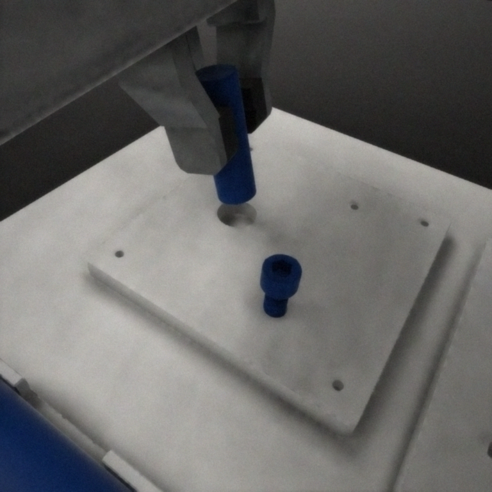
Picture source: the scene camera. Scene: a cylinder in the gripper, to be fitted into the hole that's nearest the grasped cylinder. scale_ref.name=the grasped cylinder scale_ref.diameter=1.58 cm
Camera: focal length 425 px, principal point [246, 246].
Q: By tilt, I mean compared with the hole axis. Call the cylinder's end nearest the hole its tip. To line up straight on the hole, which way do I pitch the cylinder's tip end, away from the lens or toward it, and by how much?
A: Away from the lens, 5°

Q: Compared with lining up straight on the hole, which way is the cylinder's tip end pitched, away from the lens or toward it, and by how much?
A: Toward the lens, 5°

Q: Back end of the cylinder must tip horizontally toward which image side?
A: Right

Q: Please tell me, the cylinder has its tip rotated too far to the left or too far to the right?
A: Too far to the right.

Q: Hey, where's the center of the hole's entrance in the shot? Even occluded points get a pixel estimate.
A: [237, 213]

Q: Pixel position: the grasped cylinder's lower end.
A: [237, 194]

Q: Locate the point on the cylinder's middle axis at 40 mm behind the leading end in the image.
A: [219, 98]

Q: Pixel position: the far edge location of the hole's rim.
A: [238, 200]

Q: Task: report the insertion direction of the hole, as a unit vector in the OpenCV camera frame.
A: [-0.07, 0.69, 0.72]

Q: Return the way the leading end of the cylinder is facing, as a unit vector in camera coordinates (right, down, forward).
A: [0.14, 0.75, 0.65]

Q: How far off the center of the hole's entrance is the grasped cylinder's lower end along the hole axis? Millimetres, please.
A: 9.7 mm

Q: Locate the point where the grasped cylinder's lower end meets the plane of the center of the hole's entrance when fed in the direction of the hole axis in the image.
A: [235, 211]

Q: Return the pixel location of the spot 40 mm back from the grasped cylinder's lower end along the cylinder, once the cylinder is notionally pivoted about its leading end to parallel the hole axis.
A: [243, 102]
